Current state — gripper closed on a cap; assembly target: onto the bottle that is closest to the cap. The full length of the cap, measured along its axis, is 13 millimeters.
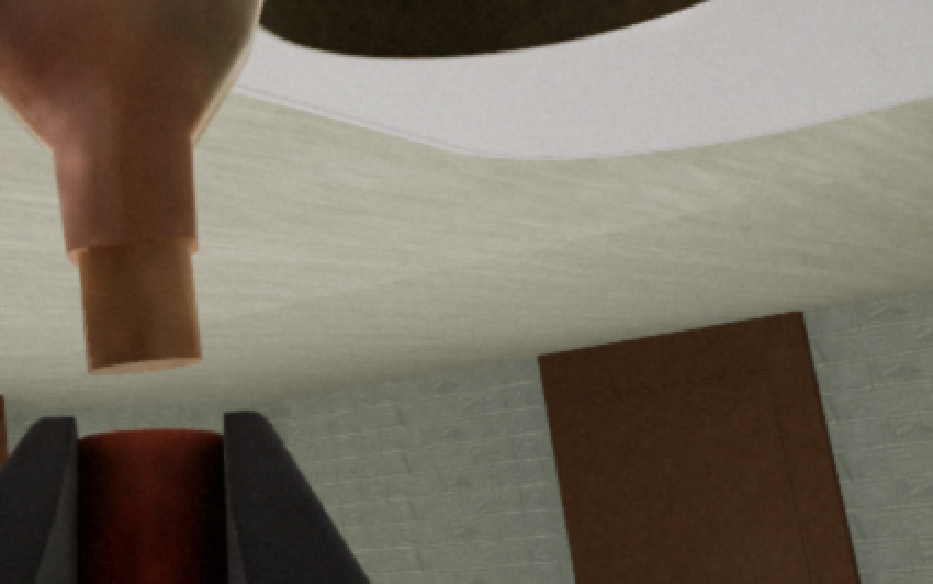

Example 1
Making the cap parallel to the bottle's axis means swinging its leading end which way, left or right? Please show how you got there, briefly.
Leading end at (151, 435)
10 mm back along its center line: (153, 567)
If it were straight, that would be at (164, 566)
The difference has a component of 10.9 px left
At about 12.98 px/mm, that's 10.9 / 12.98 = 0.8 mm
Its rear end leans asin(0.8 / 10) = 5° that way, so its leading end points right
Answer: left
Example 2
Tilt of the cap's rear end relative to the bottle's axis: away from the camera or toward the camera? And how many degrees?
toward, 3°
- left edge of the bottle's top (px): (87, 373)
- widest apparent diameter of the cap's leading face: 159 px
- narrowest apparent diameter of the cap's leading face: 16 px
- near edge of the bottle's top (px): (144, 361)
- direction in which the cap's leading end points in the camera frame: [-0.03, -0.95, 0.30]
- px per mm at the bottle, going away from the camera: 1.2
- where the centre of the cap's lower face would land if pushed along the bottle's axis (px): (144, 366)
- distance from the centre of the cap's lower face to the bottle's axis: 0.3 mm
